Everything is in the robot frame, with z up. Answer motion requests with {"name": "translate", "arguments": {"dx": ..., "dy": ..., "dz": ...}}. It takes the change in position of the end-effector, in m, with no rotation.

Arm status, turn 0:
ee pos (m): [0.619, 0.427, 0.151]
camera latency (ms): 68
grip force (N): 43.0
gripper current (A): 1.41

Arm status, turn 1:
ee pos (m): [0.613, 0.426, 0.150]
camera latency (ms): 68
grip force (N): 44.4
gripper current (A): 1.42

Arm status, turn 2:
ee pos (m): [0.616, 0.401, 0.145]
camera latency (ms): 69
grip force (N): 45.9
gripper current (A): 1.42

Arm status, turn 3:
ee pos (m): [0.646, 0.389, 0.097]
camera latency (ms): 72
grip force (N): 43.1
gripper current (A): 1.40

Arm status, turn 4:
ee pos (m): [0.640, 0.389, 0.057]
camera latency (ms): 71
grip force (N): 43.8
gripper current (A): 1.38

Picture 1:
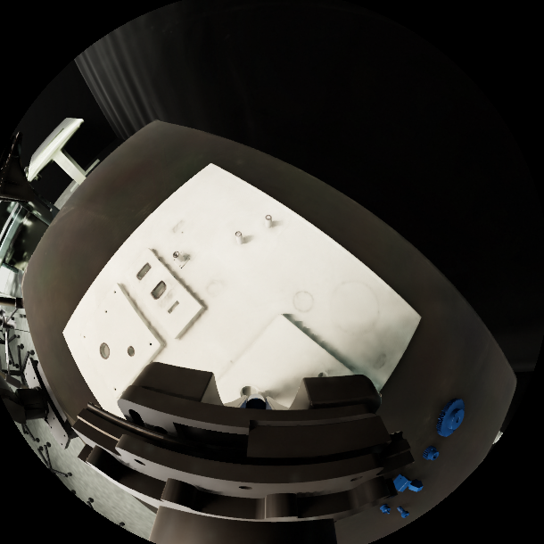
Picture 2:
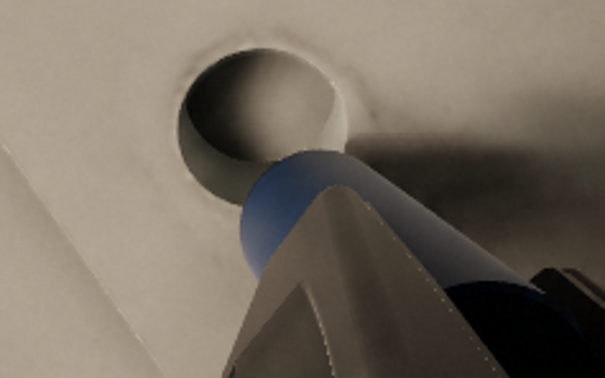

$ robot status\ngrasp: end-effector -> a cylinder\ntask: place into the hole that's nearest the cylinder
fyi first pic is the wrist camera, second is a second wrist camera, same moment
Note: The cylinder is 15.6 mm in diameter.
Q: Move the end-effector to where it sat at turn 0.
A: {"name": "translate", "arguments": {"dx": -0.021, "dy": 0.038, "dz": 0.094}}
